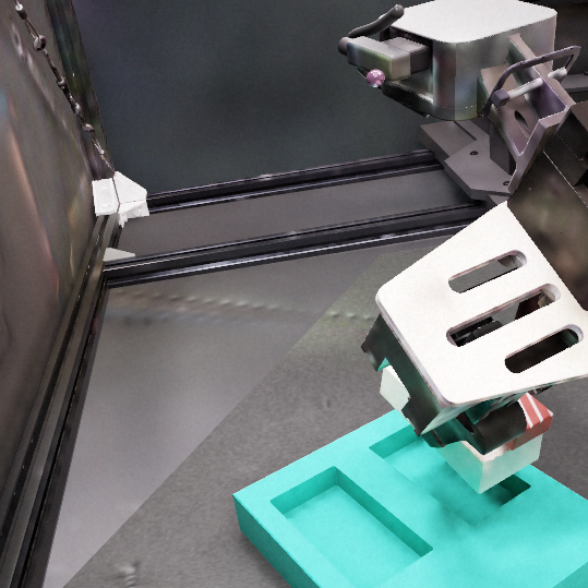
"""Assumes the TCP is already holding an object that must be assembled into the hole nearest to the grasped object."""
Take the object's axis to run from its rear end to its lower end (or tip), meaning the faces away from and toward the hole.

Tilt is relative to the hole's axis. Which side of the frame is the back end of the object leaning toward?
Right
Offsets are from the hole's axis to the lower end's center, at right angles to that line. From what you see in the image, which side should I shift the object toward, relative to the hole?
The left
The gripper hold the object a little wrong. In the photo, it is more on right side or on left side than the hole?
Right side
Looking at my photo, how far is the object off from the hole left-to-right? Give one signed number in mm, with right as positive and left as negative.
+5 mm
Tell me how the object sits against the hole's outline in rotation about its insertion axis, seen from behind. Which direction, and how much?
Clockwise, 2 degrees
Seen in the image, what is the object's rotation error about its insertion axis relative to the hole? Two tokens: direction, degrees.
clockwise 2
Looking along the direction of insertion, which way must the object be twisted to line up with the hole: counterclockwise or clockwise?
counterclockwise
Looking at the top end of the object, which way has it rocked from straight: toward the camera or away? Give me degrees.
Toward the camera, 10°
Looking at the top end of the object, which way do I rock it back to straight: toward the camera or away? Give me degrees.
Away from the camera, 10°
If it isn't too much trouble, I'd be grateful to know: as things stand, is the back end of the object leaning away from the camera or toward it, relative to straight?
Toward
